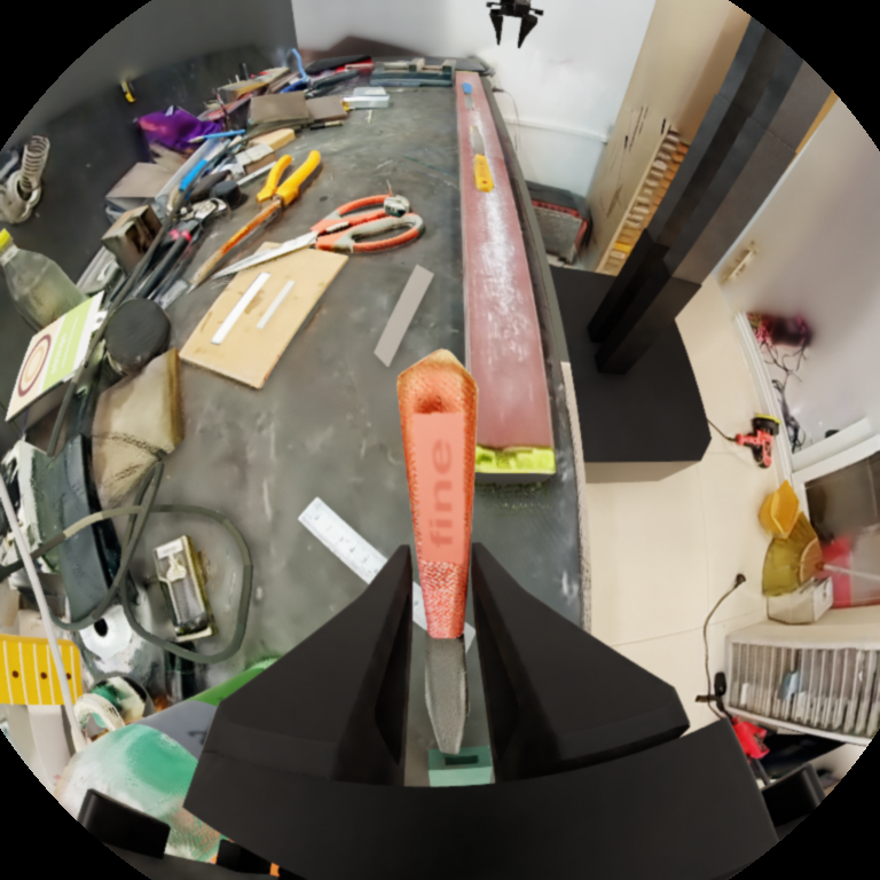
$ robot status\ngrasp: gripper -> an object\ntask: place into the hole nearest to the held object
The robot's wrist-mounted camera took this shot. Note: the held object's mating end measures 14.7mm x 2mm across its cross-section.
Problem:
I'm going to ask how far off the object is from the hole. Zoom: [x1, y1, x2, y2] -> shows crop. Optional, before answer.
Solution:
[380, 660, 500, 780]
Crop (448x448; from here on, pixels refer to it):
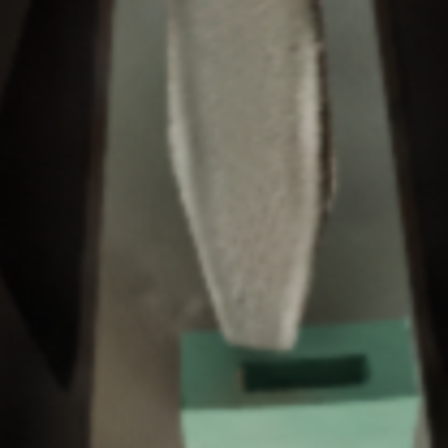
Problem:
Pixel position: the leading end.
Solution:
[259, 345]
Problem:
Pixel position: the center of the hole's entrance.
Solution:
[304, 374]
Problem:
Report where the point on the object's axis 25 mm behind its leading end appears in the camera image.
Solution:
[256, 265]
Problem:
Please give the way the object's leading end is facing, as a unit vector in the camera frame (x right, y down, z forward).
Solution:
[0.03, 0.97, 0.25]
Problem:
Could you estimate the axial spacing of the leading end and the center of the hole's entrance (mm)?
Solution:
4.0
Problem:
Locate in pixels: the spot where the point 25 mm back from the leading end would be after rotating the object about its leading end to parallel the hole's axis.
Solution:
[256, 255]
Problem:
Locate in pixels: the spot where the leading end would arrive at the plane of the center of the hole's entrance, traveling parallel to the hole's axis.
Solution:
[259, 357]
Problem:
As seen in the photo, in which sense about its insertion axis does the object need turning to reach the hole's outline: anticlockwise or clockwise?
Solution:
anticlockwise
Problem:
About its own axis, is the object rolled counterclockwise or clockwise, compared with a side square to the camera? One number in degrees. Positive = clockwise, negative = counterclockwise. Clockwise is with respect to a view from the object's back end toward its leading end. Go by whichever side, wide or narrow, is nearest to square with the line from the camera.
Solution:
11
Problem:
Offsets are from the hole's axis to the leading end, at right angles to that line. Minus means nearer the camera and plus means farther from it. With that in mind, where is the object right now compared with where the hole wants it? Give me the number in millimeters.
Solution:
+3.1 mm
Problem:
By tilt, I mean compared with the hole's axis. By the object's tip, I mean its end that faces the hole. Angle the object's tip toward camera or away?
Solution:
toward
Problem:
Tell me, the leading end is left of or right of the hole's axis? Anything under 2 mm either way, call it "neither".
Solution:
Left
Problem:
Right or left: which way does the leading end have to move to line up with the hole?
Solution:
Right
